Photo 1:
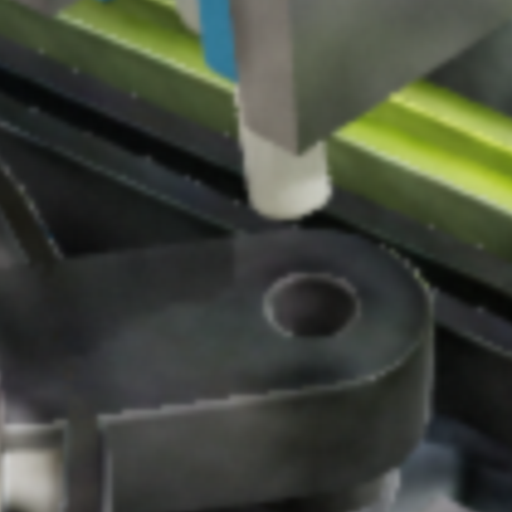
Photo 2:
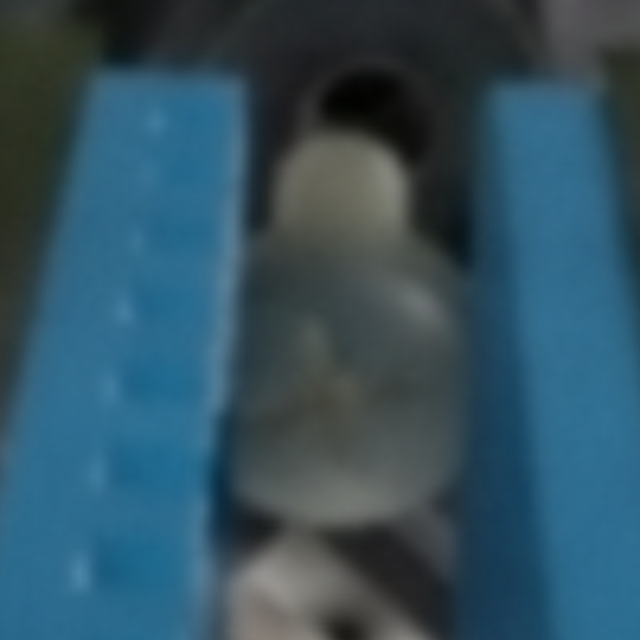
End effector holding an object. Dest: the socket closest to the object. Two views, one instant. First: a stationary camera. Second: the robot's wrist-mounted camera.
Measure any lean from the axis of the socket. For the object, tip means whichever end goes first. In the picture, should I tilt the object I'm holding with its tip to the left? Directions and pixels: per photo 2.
Yes
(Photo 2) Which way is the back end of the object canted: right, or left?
It's canted left.
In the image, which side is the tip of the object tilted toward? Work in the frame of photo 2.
Right
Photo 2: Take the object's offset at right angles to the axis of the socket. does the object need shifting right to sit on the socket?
yes
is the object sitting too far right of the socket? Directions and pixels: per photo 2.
no
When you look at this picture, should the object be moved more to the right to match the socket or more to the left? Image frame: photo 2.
right
